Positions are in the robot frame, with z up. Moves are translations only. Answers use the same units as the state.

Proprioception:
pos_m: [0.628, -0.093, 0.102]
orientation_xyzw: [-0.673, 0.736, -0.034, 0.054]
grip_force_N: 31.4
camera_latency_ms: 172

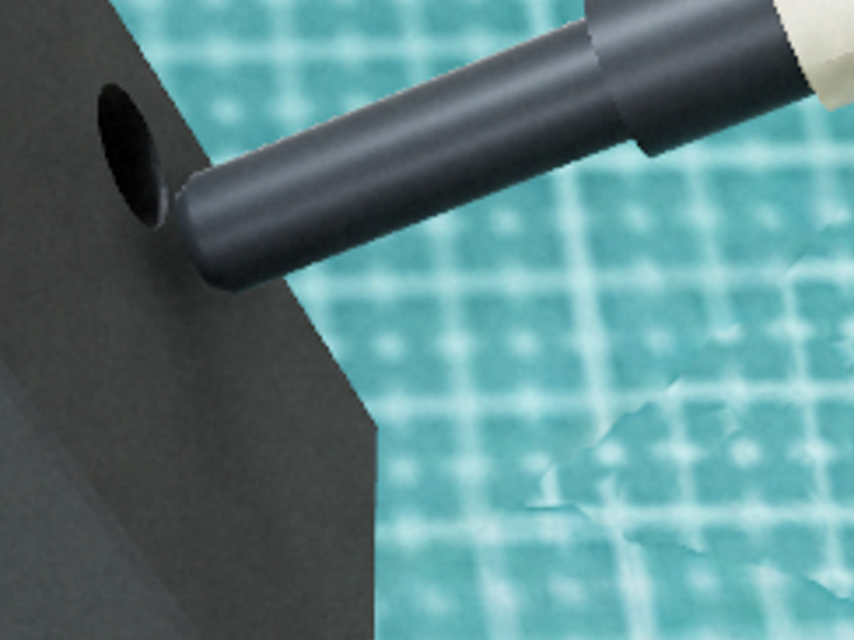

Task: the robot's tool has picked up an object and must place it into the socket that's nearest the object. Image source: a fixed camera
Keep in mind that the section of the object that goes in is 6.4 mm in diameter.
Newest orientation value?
[-0.673, 0.736, -0.034, 0.054]
